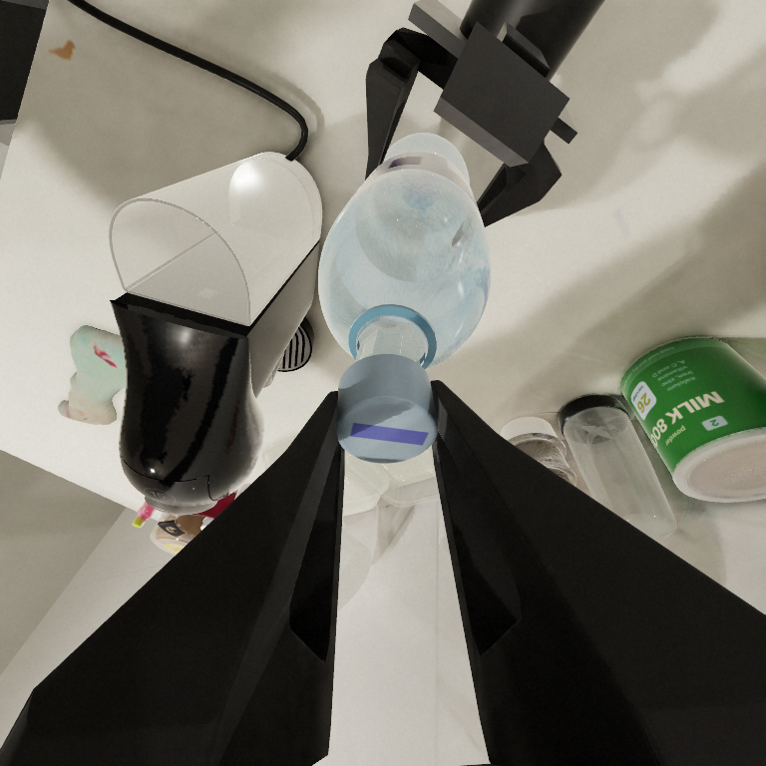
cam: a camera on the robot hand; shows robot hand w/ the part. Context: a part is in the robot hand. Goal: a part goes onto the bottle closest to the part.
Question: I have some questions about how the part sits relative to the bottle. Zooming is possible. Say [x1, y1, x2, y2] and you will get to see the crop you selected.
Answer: [310, 290, 450, 430]
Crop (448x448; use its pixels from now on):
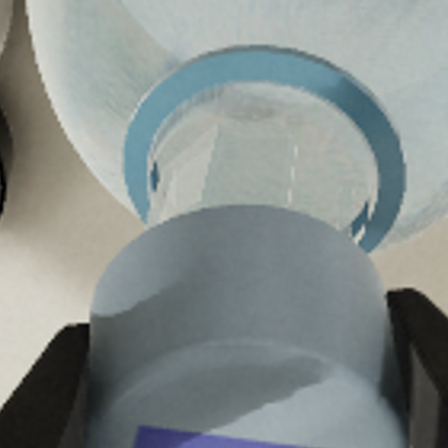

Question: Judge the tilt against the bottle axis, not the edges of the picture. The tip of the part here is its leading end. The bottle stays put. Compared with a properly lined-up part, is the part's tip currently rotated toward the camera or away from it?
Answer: The tip is rotated 2° away from the camera.

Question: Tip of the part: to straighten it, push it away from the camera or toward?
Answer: Toward

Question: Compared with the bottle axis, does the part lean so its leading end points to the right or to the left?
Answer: left

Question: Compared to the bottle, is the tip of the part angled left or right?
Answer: Left.

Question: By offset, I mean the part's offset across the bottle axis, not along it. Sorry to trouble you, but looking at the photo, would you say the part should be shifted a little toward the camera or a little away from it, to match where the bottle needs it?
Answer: away
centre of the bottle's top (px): (242, 286)
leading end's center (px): (239, 324)
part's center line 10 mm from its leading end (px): (244, 401)
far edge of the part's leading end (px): (222, 423)
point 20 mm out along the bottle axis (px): (215, 435)
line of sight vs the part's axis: 43°
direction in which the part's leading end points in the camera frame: [-0.04, -0.66, 0.75]
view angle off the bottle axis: 42°
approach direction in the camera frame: [0.13, -0.67, 0.73]
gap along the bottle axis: 7.7 mm
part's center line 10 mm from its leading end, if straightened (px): (225, 401)
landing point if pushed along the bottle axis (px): (248, 272)
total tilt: 9°
